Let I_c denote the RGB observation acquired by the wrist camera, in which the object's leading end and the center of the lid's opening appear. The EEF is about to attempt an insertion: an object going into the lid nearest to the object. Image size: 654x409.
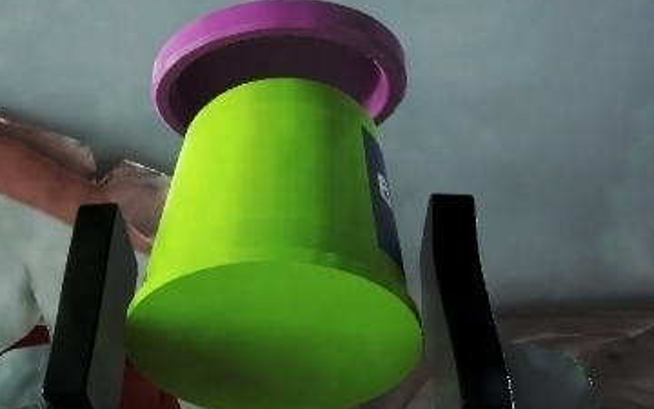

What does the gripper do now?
Tilt the object's rear end 16 degrees to the far side, pivoting on its leading end. Then slide it straight in.

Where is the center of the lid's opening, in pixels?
(277, 99)

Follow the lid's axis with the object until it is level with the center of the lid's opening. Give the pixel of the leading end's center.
(279, 100)

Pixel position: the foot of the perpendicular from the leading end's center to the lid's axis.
(279, 144)

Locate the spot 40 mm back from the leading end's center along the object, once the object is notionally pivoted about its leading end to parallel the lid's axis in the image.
(288, 342)
